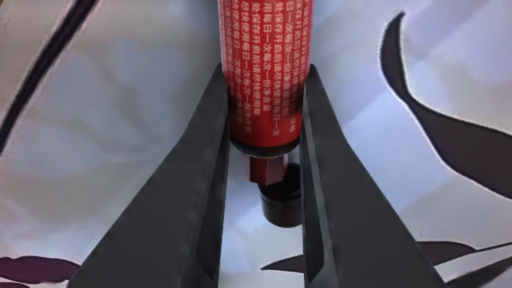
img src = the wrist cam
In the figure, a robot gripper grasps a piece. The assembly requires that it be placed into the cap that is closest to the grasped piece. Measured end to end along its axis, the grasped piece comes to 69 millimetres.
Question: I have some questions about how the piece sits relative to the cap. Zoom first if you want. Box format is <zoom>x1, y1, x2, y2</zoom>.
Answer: <zoom>150, 30, 360, 240</zoom>
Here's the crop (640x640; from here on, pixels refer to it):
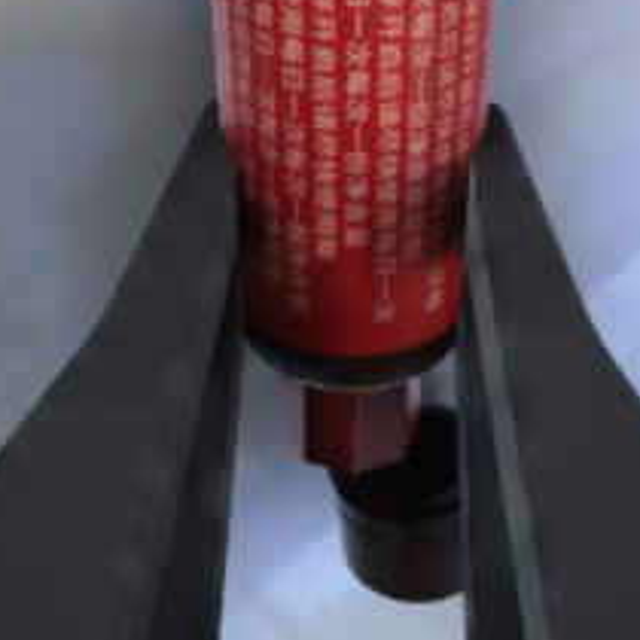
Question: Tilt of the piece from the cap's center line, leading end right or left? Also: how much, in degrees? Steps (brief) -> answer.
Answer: Leading end at (350, 427)
30 mm back along its center line: (352, 201)
If it were straight, that would be at (317, 205)
The difference has a component of 35.5 px right
At about 10.06 px/mm, that's 35.5 / 10.06 = 3.5 mm
Its tail end leans asin(3.5 / 30) = 7° that way, so its leading end points left
Final answer: 7 degrees left
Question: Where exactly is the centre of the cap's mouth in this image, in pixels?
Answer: (411, 453)
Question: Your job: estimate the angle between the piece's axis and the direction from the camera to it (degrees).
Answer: 48
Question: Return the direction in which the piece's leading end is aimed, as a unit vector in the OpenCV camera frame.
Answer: [0.01, 0.79, 0.62]
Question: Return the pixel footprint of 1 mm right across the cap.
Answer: 8.5
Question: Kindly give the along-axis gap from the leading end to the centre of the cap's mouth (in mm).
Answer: 6.3
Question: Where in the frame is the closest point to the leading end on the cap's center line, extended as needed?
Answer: (406, 413)
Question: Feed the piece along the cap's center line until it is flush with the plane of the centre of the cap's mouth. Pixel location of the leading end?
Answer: (356, 467)
